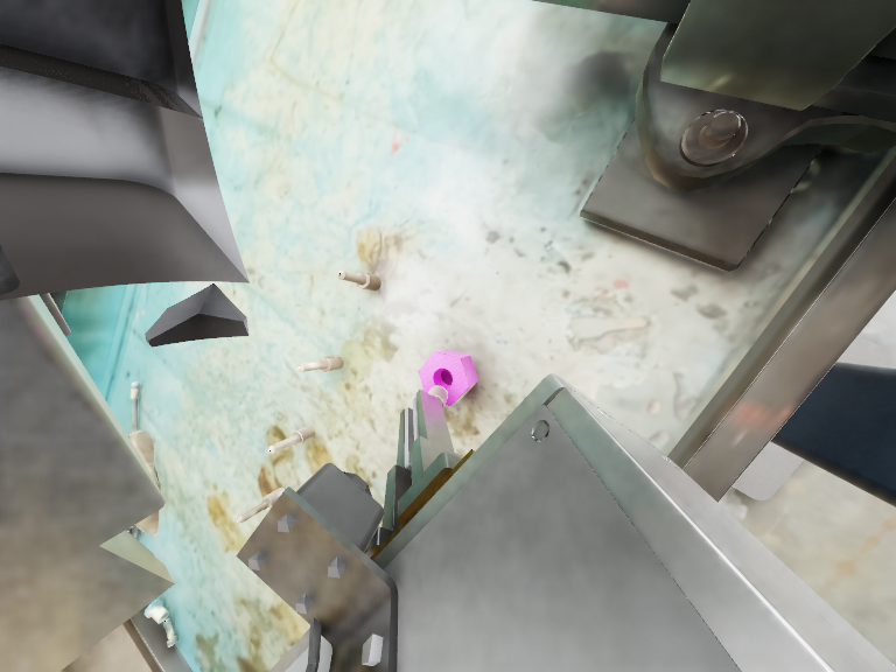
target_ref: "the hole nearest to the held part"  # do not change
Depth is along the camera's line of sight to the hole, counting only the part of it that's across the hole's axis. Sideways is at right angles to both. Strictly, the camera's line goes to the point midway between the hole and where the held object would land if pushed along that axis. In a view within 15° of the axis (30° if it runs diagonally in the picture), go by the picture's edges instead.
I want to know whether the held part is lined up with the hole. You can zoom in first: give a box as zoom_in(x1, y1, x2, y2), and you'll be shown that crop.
zoom_in(380, 350, 500, 470)
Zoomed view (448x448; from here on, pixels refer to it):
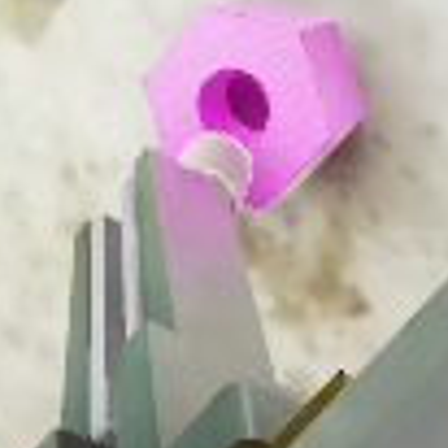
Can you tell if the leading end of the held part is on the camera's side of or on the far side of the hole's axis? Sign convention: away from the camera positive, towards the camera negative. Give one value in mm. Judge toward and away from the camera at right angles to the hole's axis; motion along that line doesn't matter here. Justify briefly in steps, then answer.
Leading end at (216, 166), hole at (232, 107)
Gap along the axis ≈ 5.7 mm
Pushed straight in, it lands at (227, 159)
Its miss has a component of 27.9 px away from the camera
Scale that way ≈ 4.75 px/mm
Offset = 27.9 / 4.75 = 5.9 mm
=> +5.9
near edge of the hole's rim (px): (265, 90)
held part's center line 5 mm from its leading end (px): (211, 177)
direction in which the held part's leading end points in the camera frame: [0.14, -0.19, 0.97]
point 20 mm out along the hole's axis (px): (190, 126)
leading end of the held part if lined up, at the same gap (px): (221, 112)
